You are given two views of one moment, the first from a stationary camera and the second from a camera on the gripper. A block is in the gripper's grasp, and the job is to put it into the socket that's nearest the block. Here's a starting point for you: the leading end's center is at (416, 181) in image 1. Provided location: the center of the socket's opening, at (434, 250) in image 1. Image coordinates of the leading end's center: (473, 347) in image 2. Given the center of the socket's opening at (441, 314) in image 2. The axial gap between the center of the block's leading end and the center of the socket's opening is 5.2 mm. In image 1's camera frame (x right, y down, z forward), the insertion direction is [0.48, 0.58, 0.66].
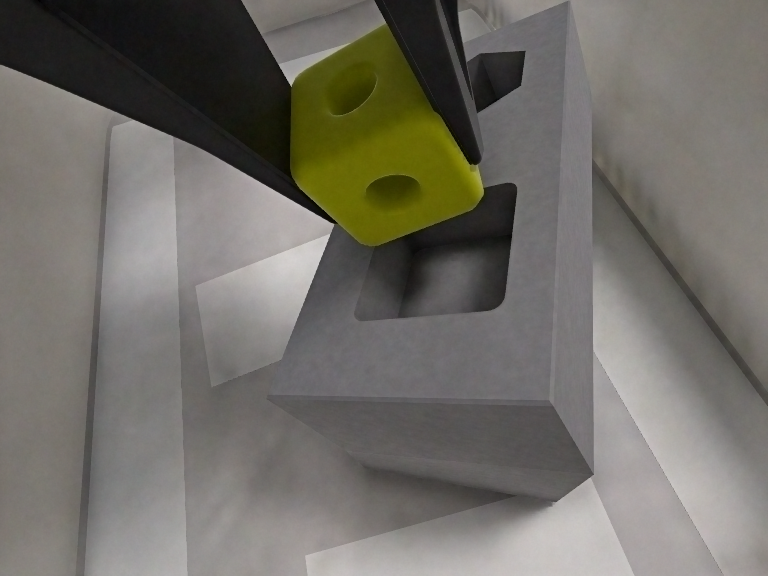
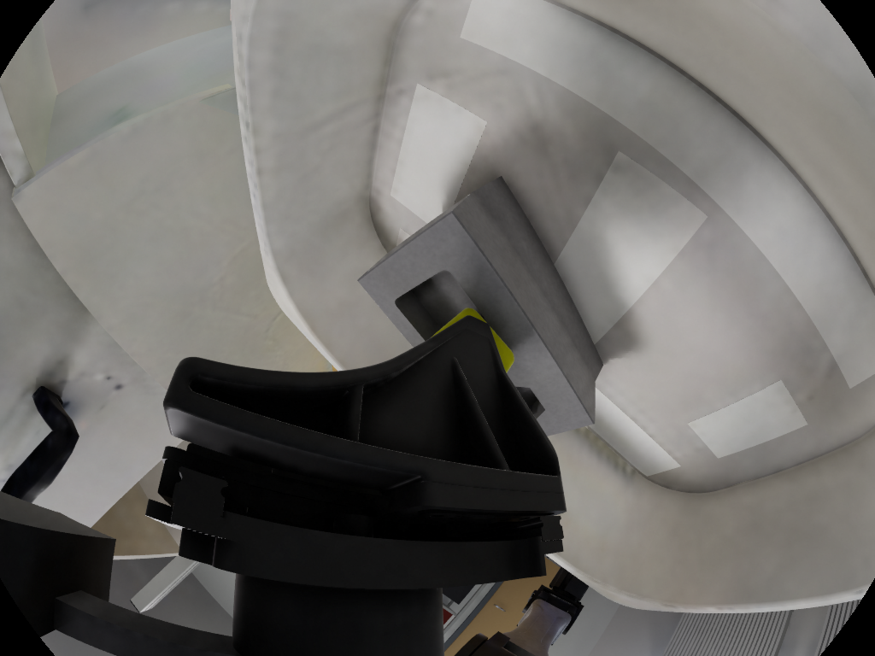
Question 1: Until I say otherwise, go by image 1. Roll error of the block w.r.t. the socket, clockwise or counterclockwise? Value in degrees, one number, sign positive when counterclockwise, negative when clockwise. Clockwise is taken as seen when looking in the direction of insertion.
14

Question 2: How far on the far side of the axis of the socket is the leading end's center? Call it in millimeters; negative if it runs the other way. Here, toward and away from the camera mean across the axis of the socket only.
20.9

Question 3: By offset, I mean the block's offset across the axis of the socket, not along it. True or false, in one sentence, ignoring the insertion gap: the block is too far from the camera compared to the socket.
True, it is too far from the camera.

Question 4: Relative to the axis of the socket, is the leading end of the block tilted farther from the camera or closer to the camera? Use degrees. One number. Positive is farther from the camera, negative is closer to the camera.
12
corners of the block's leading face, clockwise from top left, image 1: (360, 160), (464, 111), (488, 207), (367, 253)
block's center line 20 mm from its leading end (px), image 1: (379, 130)
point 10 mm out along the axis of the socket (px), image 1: (416, 222)
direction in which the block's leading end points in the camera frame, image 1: [0.47, 0.39, 0.79]
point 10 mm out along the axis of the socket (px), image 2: (434, 326)
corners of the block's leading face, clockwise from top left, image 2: (432, 339), (472, 303), (518, 356), (474, 386)
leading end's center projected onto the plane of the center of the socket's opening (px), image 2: (476, 341)
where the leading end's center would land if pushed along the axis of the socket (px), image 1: (425, 195)

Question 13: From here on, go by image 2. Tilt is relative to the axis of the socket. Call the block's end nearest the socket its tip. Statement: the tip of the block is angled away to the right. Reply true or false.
true

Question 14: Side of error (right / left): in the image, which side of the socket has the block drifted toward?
Right

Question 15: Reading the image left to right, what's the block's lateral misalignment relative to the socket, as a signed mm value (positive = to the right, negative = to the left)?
+21.0 mm
